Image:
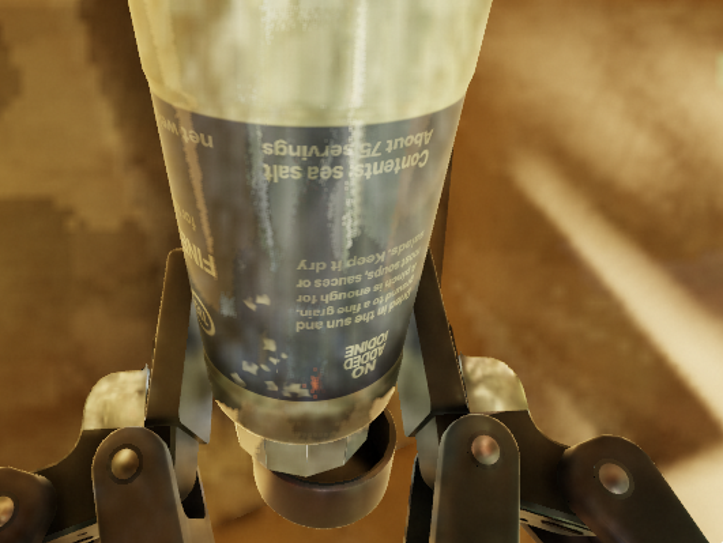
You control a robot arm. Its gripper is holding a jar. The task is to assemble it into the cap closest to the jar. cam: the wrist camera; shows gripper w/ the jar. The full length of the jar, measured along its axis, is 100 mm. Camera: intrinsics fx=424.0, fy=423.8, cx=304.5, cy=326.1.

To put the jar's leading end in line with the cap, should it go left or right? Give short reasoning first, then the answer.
Leading end at (301, 412), cap at (323, 425)
Gap along the axis ≈ 9.6 mm
Pushed straight in, it lands at (301, 435)
Its miss has a component of 21.4 px left
Scale that way ≈ 3.38 px/mm
Offset = 21.4 / 3.38 = 6.3 mm
Answer: Right
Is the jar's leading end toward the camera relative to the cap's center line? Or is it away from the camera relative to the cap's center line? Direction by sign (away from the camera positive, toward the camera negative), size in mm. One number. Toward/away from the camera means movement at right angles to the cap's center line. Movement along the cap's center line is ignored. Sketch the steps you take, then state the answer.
Leading end at (301, 412), cap at (323, 425)
Gap along the axis ≈ 9.6 mm
Pushed straight in, it lands at (301, 435)
Its miss has a component of 10.7 px toward the camera
Scale that way ≈ 2.63 px/mm
Offset = 10.7 / 2.63 = 4.1 mm
Answer: -4.1
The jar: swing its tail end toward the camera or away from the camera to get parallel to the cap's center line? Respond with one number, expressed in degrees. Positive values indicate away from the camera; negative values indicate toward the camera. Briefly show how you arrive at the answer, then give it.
If it were straight, the jar would be seen about 43° from end-on
It's seen about 35° from end-on
Its tail end leans 43 - 35 = 8° toward the camera, so its leading end points away from the camera
Answer: 8
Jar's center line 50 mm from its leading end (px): (303, 263)
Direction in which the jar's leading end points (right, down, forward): [-0.01, 0.73, 0.69]
